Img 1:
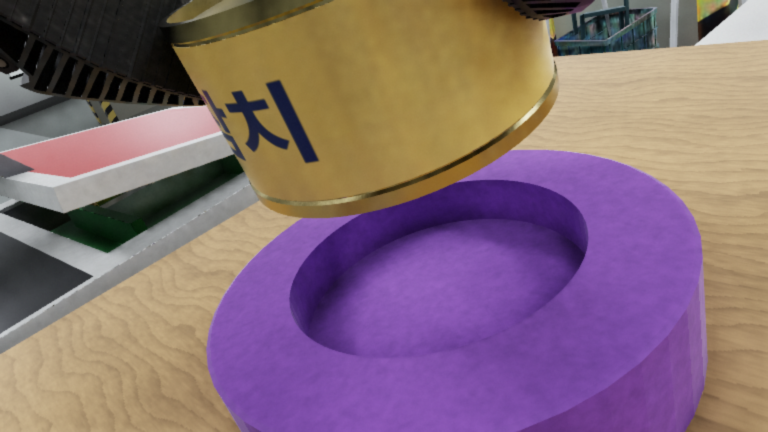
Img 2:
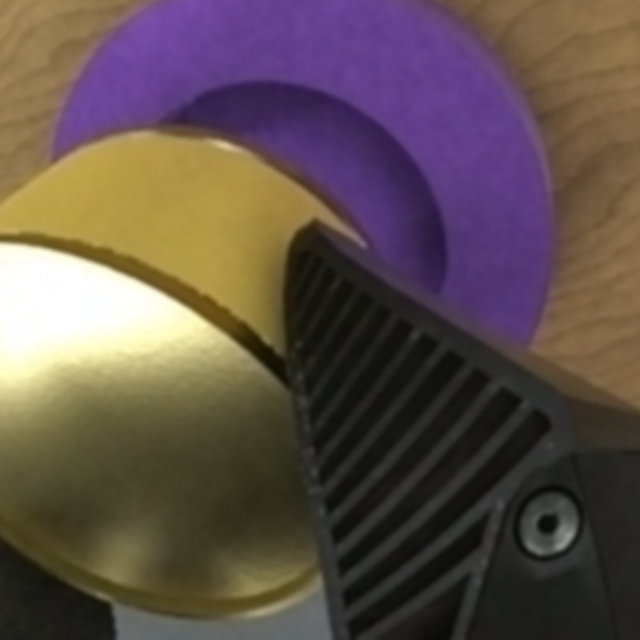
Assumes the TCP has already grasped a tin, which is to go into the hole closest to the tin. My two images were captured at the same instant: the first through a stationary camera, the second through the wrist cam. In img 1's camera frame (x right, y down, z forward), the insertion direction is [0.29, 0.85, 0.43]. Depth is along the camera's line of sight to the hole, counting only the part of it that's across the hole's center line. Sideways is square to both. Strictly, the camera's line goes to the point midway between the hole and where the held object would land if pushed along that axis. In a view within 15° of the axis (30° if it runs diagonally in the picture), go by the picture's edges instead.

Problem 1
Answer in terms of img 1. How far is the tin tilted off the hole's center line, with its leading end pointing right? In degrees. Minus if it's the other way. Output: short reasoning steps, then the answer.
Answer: Leading end at x=397, y=121
20 mm back along its center line: x=366, y=41
If it were straight, that would be at x=372, y=37
The difference has a component of 5.9 px left
At about 4.55 px/mm, that's 5.9 / 4.55 = 1.3 mm
Its tail end leans asin(1.3 / 20) = 4° that way, so its leading end points right
So: 4
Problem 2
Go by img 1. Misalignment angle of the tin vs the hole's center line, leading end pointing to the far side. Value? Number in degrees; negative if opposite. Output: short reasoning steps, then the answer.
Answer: Leading end at x=397, y=121
20 mm back along its center line: x=366, y=41
If it were straight, that would be at x=372, y=37
The difference has a component of 1.3 px to the near side
At about 0.65 px/mm, that's 1.3 / 0.65 = 2.0 mm
Its tail end leans asin(2.0 / 20) = 6° that way, so its leading end points to the far side
So: 6
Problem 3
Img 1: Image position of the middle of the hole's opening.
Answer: x=430, y=250
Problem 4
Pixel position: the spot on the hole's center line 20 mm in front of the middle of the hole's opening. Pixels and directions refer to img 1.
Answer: x=409, y=182
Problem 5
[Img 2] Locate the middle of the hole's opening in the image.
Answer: x=271, y=253
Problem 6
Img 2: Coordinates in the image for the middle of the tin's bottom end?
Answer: x=191, y=316
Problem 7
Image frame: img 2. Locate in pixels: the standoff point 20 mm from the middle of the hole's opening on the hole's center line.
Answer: x=236, y=294
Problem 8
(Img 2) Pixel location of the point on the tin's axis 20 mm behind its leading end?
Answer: x=144, y=386
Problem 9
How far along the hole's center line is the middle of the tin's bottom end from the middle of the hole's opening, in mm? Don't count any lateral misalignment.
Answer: 34.5 mm
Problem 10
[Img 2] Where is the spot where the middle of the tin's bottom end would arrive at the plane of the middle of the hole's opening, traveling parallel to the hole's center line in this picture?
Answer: x=259, y=241
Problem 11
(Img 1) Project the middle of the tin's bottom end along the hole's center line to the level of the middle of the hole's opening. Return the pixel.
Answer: x=434, y=242
